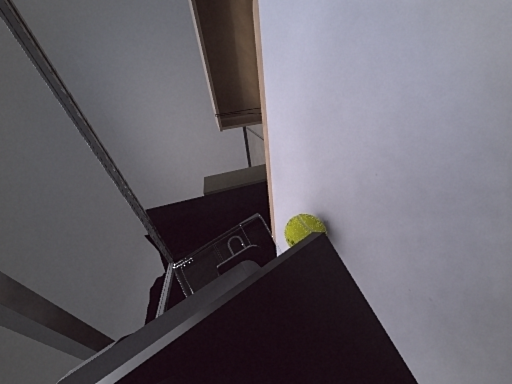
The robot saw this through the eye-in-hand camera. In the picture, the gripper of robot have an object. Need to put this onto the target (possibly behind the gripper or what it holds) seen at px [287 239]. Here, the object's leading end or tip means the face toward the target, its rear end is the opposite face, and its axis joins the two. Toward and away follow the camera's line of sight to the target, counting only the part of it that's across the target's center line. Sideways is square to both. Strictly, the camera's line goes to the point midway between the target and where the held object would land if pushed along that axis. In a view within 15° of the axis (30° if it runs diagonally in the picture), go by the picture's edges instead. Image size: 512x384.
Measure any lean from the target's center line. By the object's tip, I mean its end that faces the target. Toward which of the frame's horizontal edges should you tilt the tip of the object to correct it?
Toward the bottom edge

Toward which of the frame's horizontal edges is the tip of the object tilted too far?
Toward the top edge

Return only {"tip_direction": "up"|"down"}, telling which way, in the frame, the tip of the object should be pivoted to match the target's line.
{"tip_direction": "down"}
